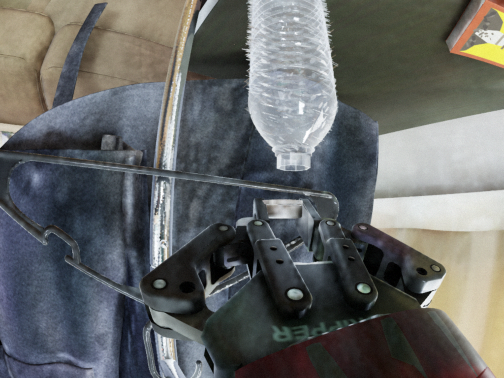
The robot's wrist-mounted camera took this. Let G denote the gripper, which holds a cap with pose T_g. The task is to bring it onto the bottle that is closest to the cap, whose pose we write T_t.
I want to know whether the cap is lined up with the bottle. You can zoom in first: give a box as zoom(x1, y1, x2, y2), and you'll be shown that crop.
zoom(230, 150, 330, 250)
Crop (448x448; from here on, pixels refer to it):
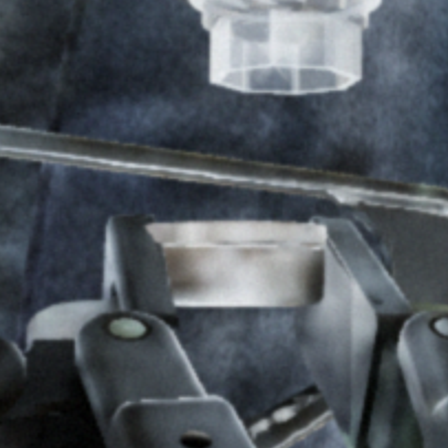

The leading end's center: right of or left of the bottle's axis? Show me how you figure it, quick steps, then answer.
Leading end at (234, 226), bottle at (285, 80)
Gap along the axis ≈ 21.9 mm
Pushed straight on, it lands at (236, 85)
Its miss has a component of 48.9 px left
Scale that way ≈ 6.5 px/mm
Offset = 48.9 / 6.5 = 7.5 mm
So: left

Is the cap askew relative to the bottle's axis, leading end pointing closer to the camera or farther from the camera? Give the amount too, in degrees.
0°

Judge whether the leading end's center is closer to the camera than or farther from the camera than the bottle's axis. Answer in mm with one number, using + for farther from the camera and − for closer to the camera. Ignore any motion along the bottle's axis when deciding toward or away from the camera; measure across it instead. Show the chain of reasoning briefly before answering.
Leading end at (234, 226), bottle at (285, 80)
Gap along the axis ≈ 21.9 mm
Pushed straight on, it lands at (236, 85)
Its miss has a component of 6.3 px farther from the camera
Scale that way ≈ 1.25 px/mm
Offset = 6.3 / 1.25 = 5.0 mm
So: +5.0
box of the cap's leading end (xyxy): [141, 221, 325, 231]
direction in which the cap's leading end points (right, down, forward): [0.01, -0.99, 0.10]
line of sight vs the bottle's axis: 79°
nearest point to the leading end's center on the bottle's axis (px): (283, 225)
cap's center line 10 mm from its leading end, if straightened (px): (232, 291)
